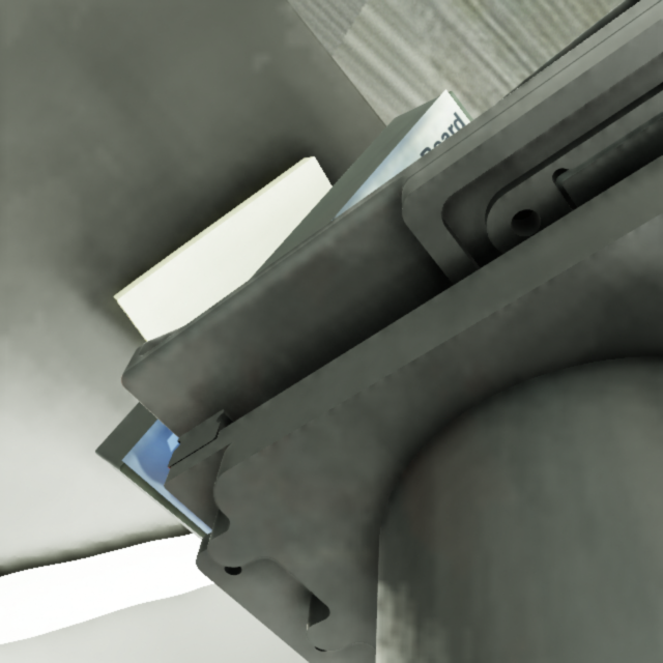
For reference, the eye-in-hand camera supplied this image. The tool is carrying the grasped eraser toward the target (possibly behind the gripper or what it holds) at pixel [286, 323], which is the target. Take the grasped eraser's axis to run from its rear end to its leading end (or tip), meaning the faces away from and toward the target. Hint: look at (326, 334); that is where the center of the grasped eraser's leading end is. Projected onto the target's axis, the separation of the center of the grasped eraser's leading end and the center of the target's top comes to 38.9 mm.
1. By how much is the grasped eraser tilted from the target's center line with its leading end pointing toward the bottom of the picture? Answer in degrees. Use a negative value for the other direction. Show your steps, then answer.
Leading end at (326, 334)
10 mm back along its center line: (344, 332)
If it were straight, that would be at (343, 338)
The difference has a component of 5.3 px toward the top of the picture
At about 3.74 px/mm, that's 5.3 / 3.74 = 1.4 mm
Its rear end leans asin(1.4 / 10) = 8° that way, so its leading end points toward the bottom of the picture
Final answer: 8
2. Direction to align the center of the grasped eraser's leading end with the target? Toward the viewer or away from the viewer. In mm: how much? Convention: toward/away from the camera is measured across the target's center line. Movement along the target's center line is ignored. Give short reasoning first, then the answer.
Leading end at (326, 334), target at (286, 323)
Gap along the axis ≈ 38.9 mm
Pushed straight on, it lands at (272, 322)
Its miss has a component of 13.9 px toward the viewer
Scale that way ≈ 2.81 px/mm
Offset = 13.9 / 2.81 = 4.9 mm
Final answer: 4.9 mm away
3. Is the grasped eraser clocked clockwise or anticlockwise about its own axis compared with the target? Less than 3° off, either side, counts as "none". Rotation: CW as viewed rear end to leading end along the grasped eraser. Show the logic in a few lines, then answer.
Across its leading end, its midline runs from (261, 264) to (386, 398)
Matched to the target, that would run from (271, 255) to (378, 408)
So it's rolled about 9° anticlockwise
Final answer: anticlockwise
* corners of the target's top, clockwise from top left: (114, 298), (315, 154), (425, 342), (258, 490)
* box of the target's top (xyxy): [114, 154, 425, 490]
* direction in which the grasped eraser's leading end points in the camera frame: [-0.49, 0.04, 0.87]
